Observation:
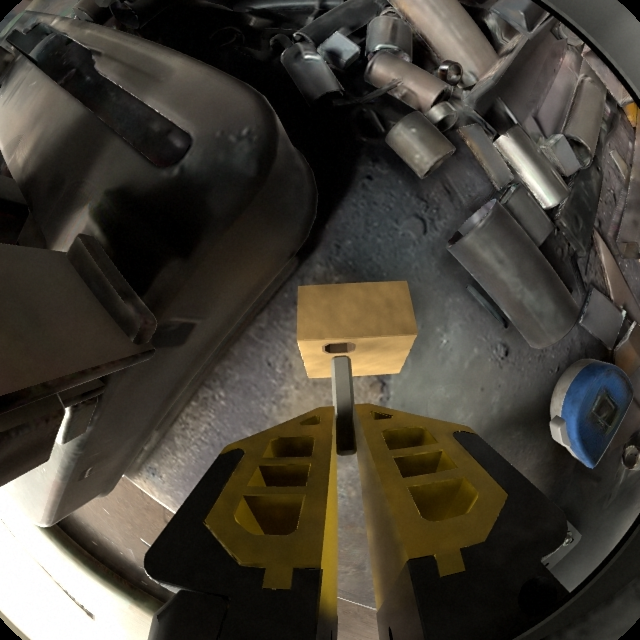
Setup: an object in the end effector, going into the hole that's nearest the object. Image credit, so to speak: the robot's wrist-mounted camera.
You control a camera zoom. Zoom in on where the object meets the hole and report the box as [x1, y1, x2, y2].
[250, 310, 390, 450]
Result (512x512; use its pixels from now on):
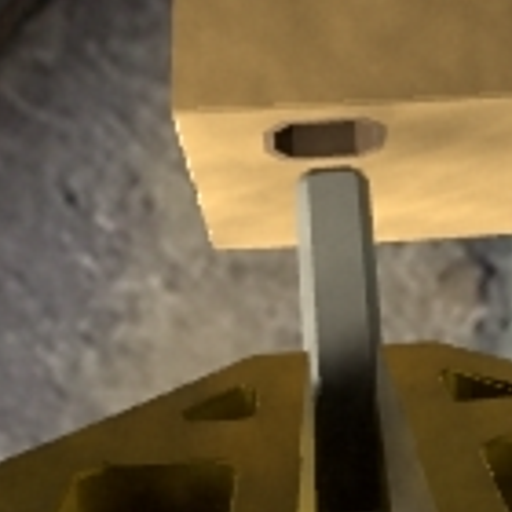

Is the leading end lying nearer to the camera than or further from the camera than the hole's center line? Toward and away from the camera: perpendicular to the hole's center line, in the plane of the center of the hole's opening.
nearer

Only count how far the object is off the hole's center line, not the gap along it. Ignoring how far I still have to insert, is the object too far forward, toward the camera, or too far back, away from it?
It's too far forward.

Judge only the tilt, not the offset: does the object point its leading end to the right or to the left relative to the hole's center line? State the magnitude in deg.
left, 1 degree

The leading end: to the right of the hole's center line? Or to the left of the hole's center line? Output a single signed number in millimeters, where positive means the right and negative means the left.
0

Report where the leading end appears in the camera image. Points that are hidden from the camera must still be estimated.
(331, 172)

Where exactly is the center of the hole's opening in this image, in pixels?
(324, 140)

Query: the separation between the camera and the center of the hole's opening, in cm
11.2 cm

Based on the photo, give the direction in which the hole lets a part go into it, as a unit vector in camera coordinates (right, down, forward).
[-0.02, -0.86, 0.51]

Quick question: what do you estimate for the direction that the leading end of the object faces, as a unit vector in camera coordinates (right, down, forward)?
[-0.03, -0.84, 0.54]

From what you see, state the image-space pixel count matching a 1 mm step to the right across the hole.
9.9

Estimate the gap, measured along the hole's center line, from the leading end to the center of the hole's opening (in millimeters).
4 mm

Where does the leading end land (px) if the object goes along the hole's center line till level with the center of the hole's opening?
(328, 131)
